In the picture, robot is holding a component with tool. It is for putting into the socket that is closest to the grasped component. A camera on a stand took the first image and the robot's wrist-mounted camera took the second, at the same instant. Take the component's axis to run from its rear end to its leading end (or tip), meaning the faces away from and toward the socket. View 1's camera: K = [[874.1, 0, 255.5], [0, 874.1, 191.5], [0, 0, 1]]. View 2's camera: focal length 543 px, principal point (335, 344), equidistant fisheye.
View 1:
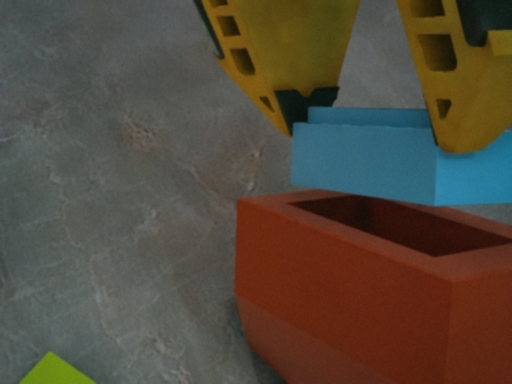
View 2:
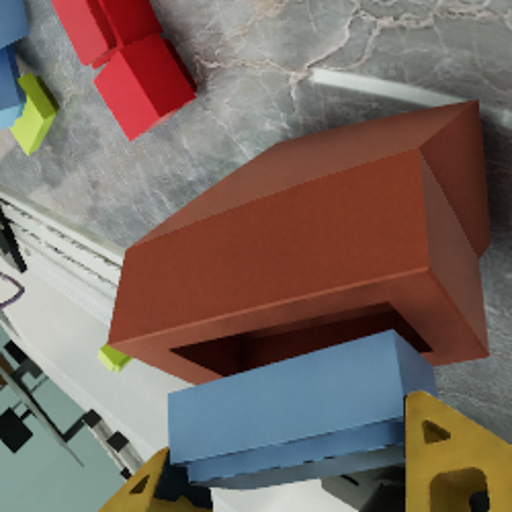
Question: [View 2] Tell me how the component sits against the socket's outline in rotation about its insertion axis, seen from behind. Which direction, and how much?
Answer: Clockwise, 2 degrees
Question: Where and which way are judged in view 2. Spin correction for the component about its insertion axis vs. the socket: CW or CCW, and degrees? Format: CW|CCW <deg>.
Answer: CCW 2
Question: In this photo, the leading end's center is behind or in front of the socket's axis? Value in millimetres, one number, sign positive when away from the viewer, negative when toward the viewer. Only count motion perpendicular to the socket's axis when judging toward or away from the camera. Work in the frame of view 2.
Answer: 0.3
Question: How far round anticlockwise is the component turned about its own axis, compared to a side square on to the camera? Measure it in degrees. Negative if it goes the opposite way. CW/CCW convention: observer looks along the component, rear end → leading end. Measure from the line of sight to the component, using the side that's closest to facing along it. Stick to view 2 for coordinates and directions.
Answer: 27
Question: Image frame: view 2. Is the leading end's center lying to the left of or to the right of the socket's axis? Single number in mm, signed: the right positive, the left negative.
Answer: 0.6
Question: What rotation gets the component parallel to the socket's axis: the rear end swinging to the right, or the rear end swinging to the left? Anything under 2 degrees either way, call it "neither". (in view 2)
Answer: Left
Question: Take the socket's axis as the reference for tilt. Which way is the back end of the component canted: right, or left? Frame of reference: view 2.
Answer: It's canted right.
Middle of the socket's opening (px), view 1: (394, 221)
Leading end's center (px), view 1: (397, 193)
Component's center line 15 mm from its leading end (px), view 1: (399, 141)
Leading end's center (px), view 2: (299, 380)
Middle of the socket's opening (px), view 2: (298, 350)
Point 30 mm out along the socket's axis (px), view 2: (294, 463)
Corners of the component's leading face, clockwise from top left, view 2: (166, 393), (393, 328), (432, 365), (234, 415)
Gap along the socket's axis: 8.2 mm
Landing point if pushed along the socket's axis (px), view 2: (300, 350)
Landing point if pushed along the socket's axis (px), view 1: (395, 220)
